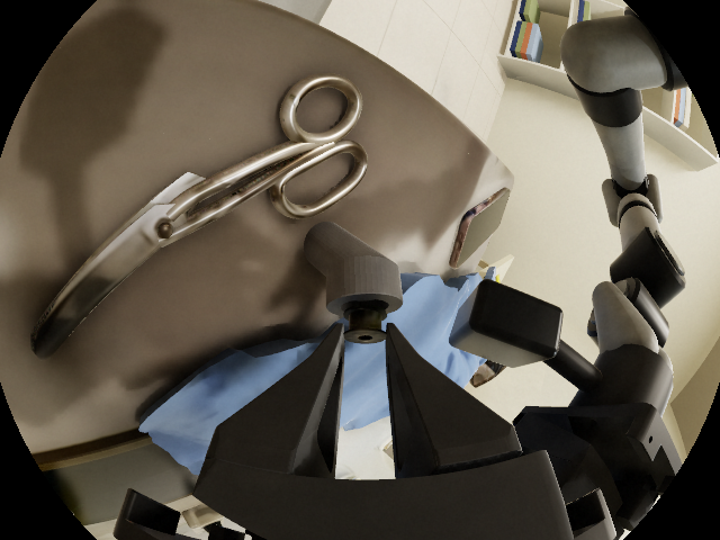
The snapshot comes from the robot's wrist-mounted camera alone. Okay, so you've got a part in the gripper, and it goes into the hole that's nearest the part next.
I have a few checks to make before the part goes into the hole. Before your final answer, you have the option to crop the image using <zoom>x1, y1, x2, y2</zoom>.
<zoom>300, 250, 420, 370</zoom>
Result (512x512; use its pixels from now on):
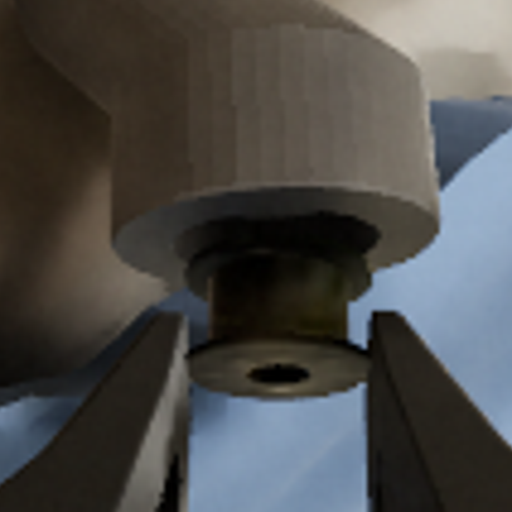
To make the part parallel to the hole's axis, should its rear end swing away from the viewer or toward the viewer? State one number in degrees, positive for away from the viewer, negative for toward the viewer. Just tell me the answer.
7
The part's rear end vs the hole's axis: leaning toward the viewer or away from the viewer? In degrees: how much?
toward, 7°
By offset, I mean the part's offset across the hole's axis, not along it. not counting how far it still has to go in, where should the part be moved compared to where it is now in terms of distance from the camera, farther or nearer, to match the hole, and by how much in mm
nearer, 3 mm
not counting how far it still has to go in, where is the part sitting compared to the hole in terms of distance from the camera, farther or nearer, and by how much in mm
farther, 3 mm
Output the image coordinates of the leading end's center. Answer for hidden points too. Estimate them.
(279, 273)
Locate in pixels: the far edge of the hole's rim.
(278, 273)
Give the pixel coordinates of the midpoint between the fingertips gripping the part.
(277, 354)
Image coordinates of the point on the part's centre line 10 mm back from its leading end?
(278, 359)
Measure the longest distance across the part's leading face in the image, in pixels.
187 px
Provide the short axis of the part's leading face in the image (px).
74 px
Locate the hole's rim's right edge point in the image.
(380, 238)
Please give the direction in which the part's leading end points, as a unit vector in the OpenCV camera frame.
[0.01, -0.84, 0.55]
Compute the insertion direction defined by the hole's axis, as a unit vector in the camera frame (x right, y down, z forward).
[-0.04, -0.90, 0.44]
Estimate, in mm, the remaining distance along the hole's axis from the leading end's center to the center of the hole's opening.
3 mm
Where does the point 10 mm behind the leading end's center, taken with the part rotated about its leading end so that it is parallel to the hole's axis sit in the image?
(284, 362)
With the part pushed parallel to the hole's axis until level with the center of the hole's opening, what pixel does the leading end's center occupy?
(278, 251)
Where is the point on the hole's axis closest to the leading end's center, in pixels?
(277, 267)
